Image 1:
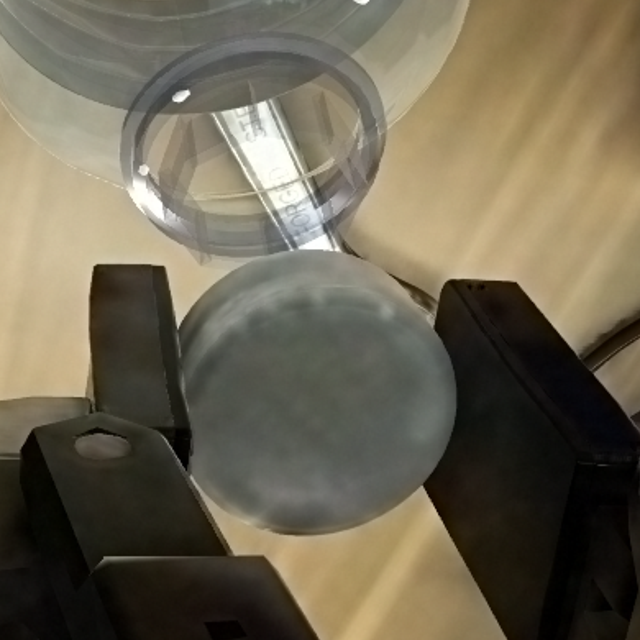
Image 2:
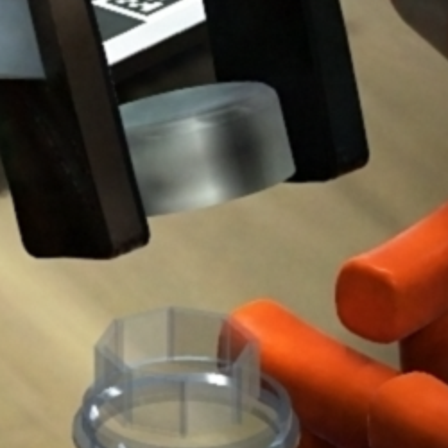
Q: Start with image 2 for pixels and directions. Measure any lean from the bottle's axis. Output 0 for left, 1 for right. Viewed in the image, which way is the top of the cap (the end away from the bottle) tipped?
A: 0
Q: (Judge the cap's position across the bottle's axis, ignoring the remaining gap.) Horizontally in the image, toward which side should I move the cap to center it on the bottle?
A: The left.
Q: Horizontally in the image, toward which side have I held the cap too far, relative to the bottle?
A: The right.
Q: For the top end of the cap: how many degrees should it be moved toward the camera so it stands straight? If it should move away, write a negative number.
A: +15°
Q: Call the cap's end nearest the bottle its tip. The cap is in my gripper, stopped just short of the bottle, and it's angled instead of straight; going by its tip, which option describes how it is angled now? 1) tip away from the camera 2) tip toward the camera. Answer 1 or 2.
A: 2
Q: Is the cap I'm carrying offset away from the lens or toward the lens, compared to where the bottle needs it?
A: It's offset toward the lens.
